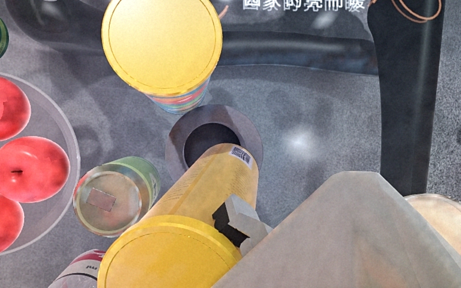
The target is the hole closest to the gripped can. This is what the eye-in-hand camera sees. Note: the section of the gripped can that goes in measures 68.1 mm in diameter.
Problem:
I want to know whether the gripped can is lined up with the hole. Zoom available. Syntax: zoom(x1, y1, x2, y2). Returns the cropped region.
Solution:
zoom(140, 28, 400, 288)
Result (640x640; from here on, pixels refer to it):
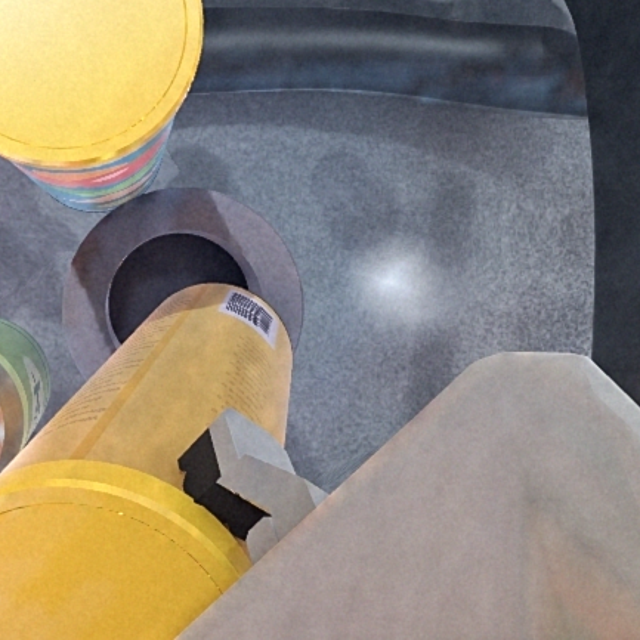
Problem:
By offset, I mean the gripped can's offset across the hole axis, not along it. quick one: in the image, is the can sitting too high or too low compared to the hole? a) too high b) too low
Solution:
b
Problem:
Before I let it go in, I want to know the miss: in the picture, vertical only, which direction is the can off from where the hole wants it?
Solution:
Down
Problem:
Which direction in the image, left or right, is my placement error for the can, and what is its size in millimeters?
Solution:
Right, 12.4 mm
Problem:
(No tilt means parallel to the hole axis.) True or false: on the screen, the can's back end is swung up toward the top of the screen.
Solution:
False
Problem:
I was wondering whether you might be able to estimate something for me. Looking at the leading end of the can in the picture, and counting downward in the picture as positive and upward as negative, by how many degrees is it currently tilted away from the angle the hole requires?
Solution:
-9°
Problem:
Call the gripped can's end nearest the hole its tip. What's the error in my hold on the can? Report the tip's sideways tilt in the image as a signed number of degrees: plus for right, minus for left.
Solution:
14°
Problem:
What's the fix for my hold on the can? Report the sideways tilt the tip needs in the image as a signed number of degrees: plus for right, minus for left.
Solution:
-14°
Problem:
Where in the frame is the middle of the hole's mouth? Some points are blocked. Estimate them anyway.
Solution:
(185, 308)
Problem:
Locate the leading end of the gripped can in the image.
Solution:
(215, 357)
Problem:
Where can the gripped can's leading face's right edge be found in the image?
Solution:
(293, 361)
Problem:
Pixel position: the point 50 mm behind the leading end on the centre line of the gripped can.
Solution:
(198, 394)
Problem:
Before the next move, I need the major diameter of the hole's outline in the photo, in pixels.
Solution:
158 px
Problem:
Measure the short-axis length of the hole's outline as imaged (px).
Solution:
156 px
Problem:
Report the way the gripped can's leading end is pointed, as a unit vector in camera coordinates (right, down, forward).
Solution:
[0.12, -0.19, 0.98]
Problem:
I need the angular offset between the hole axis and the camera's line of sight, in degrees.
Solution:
5 deg
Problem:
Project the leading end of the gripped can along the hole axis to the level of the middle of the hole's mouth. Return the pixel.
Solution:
(212, 353)
